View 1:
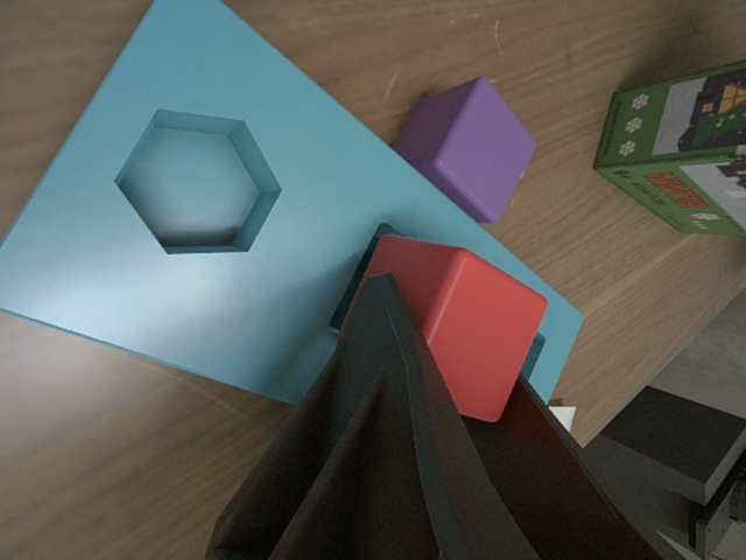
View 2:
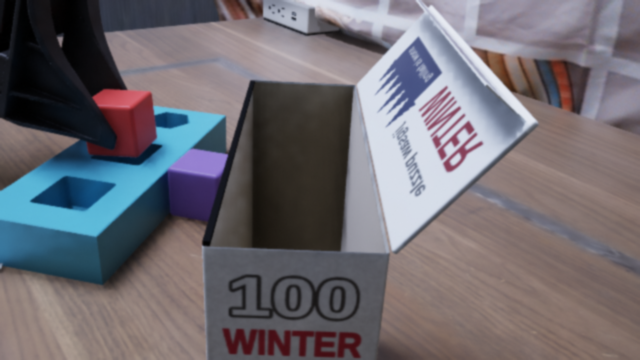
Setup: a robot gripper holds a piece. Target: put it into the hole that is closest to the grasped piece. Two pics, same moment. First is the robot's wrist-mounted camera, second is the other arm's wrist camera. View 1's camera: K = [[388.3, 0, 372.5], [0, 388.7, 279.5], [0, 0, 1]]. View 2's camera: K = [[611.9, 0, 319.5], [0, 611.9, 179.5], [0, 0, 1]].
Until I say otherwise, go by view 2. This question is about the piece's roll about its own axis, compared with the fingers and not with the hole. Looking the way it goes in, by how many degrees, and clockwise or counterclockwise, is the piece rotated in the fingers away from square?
It's rotated 2° counterclockwise away from square.
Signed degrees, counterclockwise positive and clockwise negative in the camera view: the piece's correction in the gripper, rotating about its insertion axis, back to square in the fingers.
-2°
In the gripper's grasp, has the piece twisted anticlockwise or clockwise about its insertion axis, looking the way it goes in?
Anticlockwise
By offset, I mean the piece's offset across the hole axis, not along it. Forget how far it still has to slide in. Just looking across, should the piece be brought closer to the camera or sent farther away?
closer
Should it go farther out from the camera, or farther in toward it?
Farther in toward the camera, 0.9 mm.
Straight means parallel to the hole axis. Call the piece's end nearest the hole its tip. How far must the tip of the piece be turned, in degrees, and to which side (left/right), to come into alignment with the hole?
2 degrees, left
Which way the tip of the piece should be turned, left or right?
It should be turned to the left.
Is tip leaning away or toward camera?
toward
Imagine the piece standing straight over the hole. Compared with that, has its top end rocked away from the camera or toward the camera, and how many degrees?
Away from the camera, 2 degrees.
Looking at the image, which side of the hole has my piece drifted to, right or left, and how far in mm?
Left, 2.3 mm
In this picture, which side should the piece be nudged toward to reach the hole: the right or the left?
It should be nudged toward the right.
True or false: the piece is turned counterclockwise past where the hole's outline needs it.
True
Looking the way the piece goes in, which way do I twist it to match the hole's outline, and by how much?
Clockwise, 5°
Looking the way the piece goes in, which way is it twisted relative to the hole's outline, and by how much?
Counterclockwise, 5°
